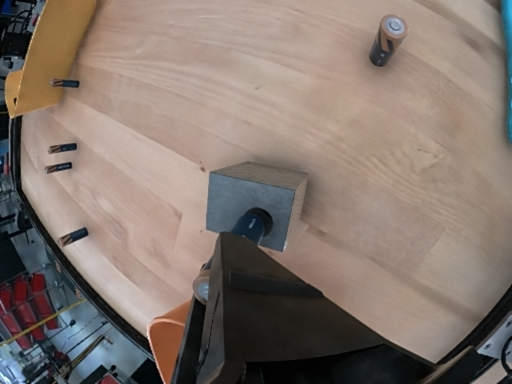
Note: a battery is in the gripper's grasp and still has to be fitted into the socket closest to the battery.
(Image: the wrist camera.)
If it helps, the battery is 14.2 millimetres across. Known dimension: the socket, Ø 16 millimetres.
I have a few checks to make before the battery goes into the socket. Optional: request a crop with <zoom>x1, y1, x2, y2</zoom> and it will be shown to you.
<zoom>210, 180, 310, 280</zoom>
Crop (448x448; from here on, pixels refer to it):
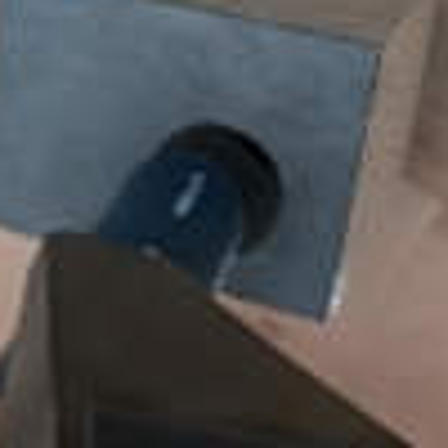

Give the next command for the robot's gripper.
Tilt the battery's tail end 6.0 deg left and 4.4 deg up in the image, pivoting on its leading end. Shift the battery 2.4 mm right and 1.1 mm up in the image. Then push it straight in.
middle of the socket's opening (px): (214, 191)
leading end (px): (182, 210)
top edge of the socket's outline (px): (214, 122)
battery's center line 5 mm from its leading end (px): (170, 231)
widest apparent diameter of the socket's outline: 145 px
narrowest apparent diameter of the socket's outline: 127 px
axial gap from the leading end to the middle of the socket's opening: 3.6 mm
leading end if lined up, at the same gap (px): (203, 203)
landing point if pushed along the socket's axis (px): (193, 198)
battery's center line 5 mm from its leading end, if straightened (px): (165, 227)
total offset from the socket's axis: 2.6 mm
